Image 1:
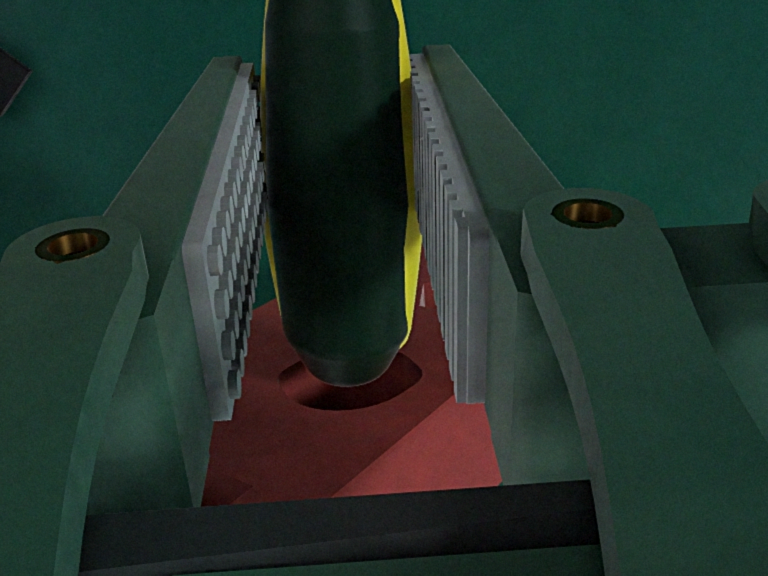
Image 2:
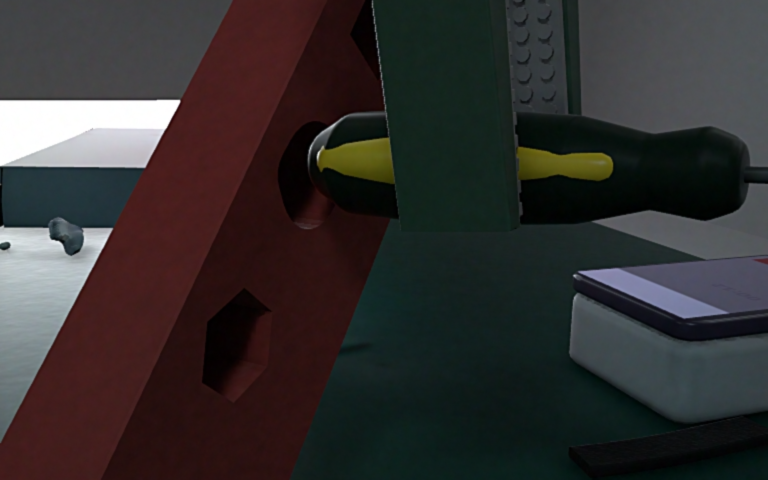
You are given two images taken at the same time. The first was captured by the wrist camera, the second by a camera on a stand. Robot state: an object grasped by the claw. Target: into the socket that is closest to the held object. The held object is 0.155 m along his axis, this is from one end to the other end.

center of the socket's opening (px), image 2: [313, 175]

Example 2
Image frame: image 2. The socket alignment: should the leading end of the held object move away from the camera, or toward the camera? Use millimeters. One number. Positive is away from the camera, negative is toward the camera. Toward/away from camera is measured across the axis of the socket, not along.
0.6

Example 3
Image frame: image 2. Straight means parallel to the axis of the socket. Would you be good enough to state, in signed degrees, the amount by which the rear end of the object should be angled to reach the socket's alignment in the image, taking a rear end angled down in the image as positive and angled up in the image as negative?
+3°

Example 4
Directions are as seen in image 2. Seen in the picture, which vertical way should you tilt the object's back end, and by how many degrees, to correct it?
Down, 3°
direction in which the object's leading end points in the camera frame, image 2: [-0.83, -0.07, 0.55]
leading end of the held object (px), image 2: [321, 162]

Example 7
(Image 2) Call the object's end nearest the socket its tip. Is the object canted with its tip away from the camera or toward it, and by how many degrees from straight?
Tip away from the camera, 4°
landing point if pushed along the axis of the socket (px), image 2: [313, 161]
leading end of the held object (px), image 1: [348, 372]
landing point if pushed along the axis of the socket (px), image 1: [349, 383]
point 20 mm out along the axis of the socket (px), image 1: [338, 278]
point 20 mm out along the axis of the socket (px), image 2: [386, 183]
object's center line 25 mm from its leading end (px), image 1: [343, 249]
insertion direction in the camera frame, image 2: [-0.86, -0.13, 0.49]

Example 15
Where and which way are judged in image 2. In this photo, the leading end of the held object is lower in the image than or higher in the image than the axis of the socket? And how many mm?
higher, 3.2 mm

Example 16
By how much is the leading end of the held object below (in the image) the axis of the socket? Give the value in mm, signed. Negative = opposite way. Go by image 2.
-3.2
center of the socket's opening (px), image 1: [349, 375]
